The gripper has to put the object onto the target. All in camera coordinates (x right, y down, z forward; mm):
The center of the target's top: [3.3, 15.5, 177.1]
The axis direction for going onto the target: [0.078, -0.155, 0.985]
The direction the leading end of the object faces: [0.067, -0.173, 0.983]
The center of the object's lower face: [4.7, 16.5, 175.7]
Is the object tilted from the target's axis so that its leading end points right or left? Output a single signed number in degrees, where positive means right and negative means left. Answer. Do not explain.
-1
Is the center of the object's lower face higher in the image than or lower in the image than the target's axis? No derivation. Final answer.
Lower
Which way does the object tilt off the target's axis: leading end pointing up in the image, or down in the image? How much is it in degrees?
Up, 1°
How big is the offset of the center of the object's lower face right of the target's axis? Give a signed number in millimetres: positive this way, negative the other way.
1
